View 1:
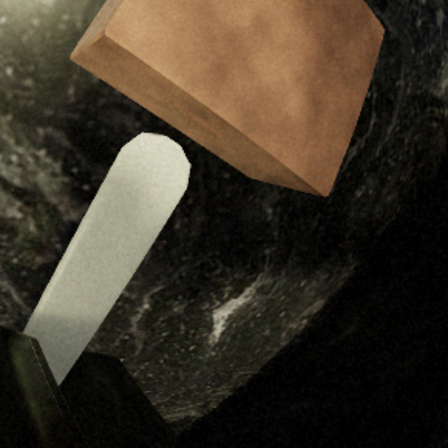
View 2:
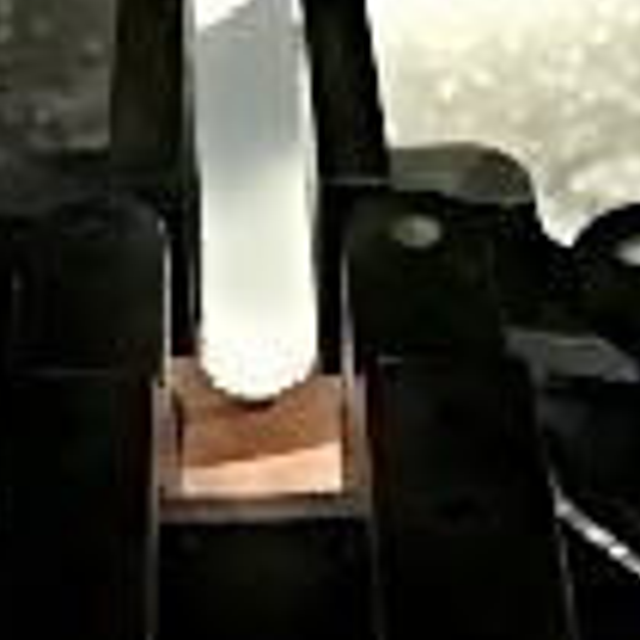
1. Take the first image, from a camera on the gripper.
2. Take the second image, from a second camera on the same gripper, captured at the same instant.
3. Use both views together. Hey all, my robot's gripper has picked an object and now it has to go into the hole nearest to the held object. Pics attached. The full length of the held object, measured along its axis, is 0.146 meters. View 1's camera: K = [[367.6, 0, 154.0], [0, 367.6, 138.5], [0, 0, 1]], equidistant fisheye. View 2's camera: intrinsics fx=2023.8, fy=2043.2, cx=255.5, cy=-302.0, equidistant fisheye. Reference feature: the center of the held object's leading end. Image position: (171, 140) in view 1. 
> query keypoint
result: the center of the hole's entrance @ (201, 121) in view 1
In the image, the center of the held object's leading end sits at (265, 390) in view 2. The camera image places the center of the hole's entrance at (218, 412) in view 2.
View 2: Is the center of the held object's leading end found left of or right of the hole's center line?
right
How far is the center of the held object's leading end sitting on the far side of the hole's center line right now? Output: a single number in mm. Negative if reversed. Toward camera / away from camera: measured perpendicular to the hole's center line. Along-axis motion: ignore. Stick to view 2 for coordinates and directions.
-3.5
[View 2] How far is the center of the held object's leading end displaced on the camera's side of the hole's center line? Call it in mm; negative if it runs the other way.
+3.5
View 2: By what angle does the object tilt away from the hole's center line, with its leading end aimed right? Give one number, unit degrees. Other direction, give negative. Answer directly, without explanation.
0
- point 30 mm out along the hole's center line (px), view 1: (119, 273)
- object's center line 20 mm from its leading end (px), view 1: (109, 252)
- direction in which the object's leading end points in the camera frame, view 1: [0.48, -0.87, 0.14]
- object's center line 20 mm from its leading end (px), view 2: (254, 261)
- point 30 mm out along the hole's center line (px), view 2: (197, 221)
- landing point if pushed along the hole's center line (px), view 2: (268, 428)
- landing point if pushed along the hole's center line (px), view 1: (189, 105)
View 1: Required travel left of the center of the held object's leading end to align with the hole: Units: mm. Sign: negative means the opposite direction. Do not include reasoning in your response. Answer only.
-2.9
